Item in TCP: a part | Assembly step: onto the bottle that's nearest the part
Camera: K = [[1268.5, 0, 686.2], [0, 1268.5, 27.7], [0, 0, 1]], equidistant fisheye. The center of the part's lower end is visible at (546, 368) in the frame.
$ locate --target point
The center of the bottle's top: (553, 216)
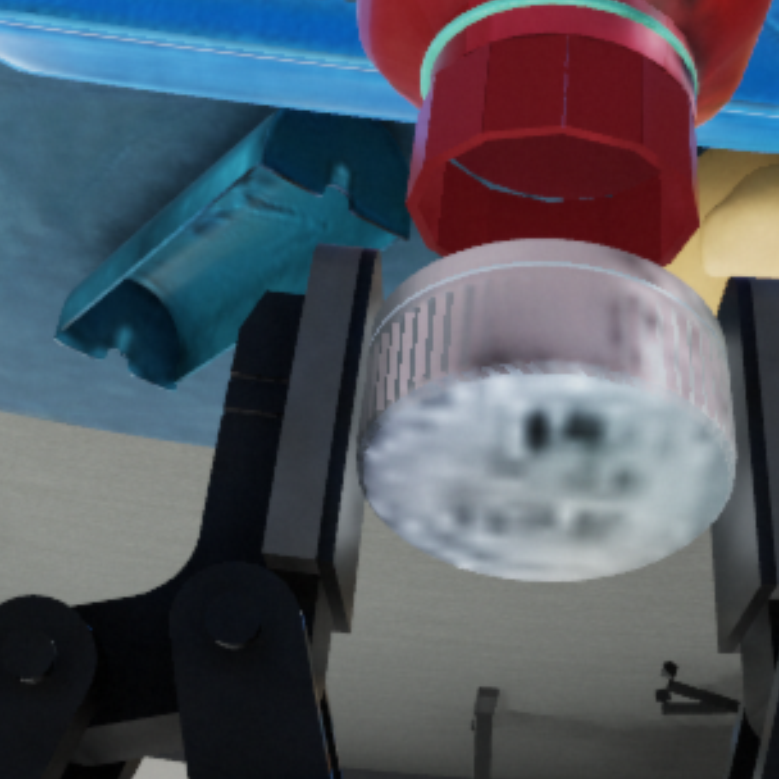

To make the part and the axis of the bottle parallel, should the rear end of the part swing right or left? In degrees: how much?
Left, 1.1 degrees

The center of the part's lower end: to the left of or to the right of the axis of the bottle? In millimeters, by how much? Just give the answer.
0.0 mm

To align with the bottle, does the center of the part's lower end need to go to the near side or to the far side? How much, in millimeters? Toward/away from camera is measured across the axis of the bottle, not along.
Near side, 4.1 mm

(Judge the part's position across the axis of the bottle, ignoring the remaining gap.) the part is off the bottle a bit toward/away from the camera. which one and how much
away, 4.1 mm

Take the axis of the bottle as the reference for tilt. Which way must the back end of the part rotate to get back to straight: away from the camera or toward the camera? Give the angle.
Away from the camera, 13.1°

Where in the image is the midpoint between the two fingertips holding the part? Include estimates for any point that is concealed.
(549, 347)

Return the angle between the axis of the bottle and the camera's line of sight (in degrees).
55.8 degrees

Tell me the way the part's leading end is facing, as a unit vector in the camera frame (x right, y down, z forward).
[-0.07, -0.56, 0.82]

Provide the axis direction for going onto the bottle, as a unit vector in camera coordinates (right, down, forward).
[-0.03, -0.73, 0.68]

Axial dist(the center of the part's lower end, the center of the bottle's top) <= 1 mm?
No

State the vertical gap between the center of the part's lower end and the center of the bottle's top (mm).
17.7 mm

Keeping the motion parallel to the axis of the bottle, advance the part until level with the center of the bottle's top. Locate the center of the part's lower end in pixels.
(551, 235)
